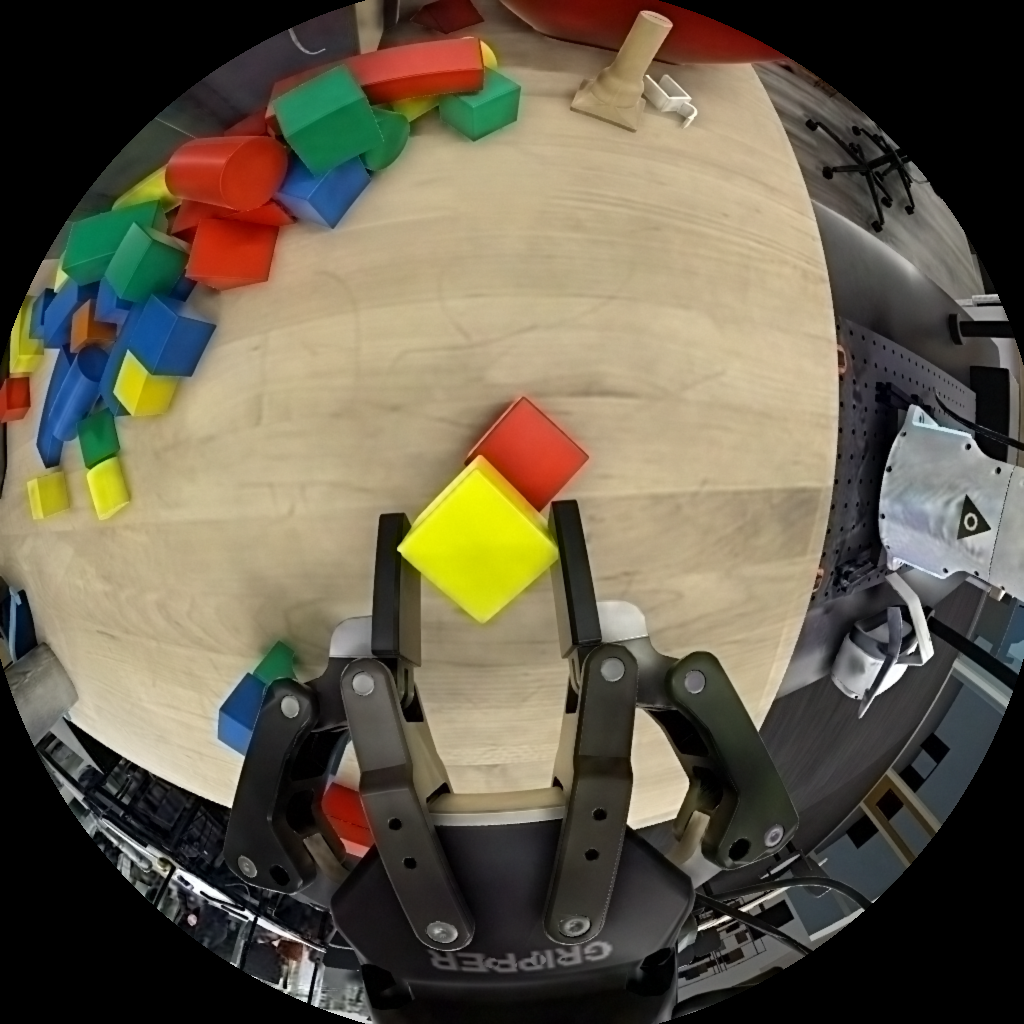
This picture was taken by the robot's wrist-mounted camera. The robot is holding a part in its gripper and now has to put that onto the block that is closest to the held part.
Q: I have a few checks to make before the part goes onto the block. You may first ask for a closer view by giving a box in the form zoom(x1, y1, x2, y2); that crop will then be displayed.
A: zoom(330, 370, 650, 690)
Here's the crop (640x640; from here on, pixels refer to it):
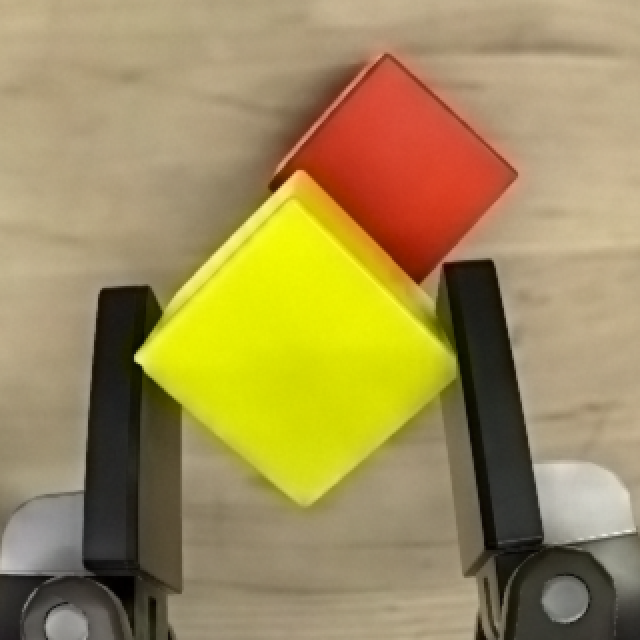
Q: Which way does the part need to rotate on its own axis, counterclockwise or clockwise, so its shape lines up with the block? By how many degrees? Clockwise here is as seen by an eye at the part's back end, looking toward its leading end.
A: counterclockwise, 4°
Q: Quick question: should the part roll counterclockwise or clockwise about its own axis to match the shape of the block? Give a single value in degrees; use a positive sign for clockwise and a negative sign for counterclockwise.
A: -4
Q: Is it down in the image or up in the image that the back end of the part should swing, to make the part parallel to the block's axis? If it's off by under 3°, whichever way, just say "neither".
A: neither
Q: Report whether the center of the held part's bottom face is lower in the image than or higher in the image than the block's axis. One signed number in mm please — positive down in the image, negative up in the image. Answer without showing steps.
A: 18
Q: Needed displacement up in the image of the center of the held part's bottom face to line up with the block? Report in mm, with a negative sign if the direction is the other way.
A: 18
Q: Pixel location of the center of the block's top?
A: (395, 180)
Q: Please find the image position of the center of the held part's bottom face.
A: (304, 298)
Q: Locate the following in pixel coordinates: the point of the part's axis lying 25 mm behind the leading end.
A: (299, 354)
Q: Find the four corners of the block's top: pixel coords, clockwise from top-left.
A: (387, 48), (522, 175), (402, 305), (264, 187)
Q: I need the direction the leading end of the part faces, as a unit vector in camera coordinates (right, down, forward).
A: [-0.05, -0.26, 0.96]
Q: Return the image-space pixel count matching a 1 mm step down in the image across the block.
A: 6.2
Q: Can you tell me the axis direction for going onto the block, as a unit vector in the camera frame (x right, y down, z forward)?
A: [-0.06, -0.26, 0.96]
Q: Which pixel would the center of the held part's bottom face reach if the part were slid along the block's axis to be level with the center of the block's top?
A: (304, 289)
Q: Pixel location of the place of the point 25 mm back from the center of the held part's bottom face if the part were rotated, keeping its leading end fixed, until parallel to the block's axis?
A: (301, 353)
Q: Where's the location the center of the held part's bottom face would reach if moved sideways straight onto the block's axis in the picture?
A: (399, 184)
